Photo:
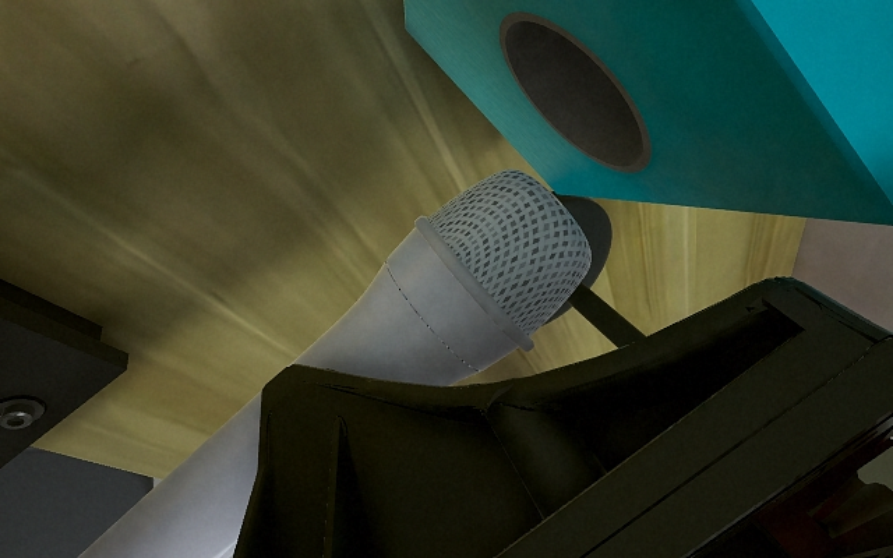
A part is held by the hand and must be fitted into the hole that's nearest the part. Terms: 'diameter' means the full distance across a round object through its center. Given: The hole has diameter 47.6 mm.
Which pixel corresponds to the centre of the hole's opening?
(569, 100)

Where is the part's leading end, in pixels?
(557, 209)

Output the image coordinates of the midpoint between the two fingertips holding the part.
(342, 381)

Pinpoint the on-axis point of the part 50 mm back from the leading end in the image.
(427, 320)

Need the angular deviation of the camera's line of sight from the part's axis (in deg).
78°

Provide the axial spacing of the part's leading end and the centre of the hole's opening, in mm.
20.4 mm

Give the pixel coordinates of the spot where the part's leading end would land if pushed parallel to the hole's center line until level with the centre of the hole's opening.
(609, 157)

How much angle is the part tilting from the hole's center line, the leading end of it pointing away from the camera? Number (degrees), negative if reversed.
1

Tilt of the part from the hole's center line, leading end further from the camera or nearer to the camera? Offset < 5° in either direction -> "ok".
ok

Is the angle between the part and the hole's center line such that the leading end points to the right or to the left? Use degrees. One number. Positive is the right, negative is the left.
4

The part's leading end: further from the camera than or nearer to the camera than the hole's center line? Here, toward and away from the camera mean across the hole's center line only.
Further

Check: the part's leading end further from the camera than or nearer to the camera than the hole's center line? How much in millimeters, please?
Further, 9.1 mm
